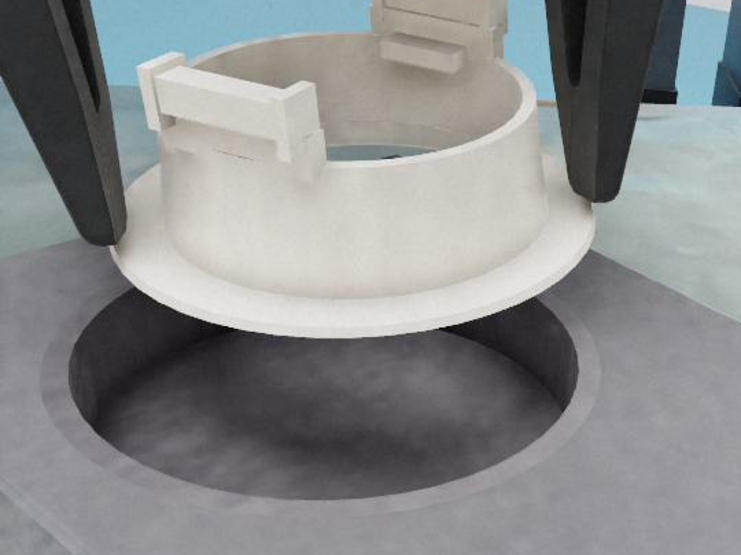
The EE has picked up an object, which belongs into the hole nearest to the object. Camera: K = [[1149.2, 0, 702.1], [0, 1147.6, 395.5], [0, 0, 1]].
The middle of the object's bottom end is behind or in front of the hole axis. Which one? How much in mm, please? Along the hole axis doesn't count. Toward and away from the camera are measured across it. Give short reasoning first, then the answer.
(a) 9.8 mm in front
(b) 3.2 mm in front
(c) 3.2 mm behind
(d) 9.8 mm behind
Bottom at [364, 219], hole at [339, 350]
Gap along the axis ≈ 14.6 mm
Pushed straight in, it lands at [365, 313]
Its miss has a component of 36.4 px away from the viewer
Scale that way ≈ 3.71 px/mm
Offset = 36.4 / 3.71 = 9.8 mm
Answer: d
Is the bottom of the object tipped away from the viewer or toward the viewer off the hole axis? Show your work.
If it were straight, the object would be seen about 65° from end-on
It's seen about 63° from end-on
Its back end leans 65 - 63 = 2° toward the viewer, so its bottom points away from the viewer
Answer: away
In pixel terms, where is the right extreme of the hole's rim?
[575, 348]
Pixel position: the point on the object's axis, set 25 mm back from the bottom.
[346, 35]
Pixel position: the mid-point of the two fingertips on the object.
[366, 215]
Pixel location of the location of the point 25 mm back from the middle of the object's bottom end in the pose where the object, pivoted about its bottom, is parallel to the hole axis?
[362, 33]
